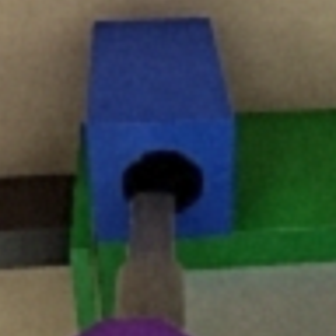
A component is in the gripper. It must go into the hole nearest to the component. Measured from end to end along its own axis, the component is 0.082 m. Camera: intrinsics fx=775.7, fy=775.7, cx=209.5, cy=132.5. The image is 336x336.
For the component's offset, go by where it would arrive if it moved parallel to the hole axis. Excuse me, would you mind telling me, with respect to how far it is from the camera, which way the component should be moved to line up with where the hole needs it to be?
Nearer the camera
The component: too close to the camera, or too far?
Too far
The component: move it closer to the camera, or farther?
Closer
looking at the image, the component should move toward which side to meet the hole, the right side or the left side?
the right side
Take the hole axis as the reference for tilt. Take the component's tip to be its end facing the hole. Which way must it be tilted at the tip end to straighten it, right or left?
left
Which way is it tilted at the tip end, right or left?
right
